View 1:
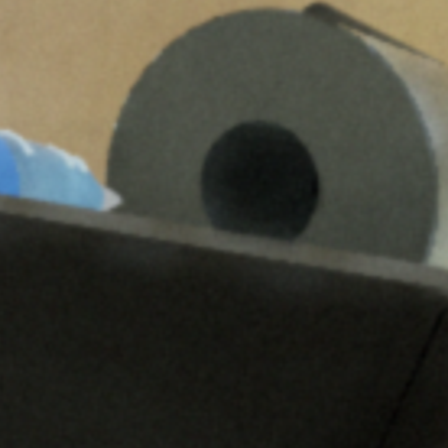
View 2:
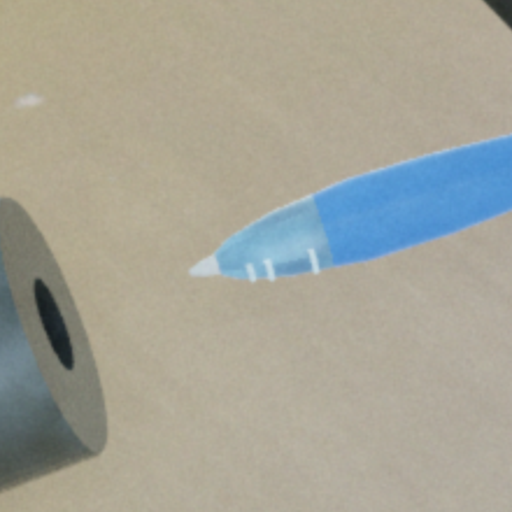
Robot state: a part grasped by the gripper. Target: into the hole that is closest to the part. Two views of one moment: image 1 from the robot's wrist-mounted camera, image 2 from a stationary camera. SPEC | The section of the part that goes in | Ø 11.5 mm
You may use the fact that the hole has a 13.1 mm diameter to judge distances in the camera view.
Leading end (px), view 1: (117, 200)
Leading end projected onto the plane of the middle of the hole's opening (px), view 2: (63, 321)
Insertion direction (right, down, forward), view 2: [-0.93, 0.37, 0.08]
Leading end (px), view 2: (189, 272)
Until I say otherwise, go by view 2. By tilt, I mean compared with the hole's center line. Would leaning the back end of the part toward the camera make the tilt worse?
No
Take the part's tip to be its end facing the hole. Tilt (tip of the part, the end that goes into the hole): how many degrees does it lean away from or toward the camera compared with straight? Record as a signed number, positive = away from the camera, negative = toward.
-9°
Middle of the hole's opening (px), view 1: (258, 185)
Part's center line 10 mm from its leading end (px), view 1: (46, 196)
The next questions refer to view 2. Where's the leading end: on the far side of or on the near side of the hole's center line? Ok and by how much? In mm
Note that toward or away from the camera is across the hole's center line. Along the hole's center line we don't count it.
6.4 mm to the far side
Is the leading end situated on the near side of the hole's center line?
No
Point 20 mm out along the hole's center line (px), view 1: (170, 179)
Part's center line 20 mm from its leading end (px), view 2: (329, 228)
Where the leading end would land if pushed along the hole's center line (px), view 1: (203, 202)
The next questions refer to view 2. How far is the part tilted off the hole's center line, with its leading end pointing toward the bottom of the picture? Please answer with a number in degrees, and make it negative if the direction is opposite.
-4
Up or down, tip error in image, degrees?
Up 4°
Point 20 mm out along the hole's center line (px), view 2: (191, 270)
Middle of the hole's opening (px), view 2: (53, 323)
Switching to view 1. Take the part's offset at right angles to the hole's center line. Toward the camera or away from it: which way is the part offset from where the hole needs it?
Away
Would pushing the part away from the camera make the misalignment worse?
Yes
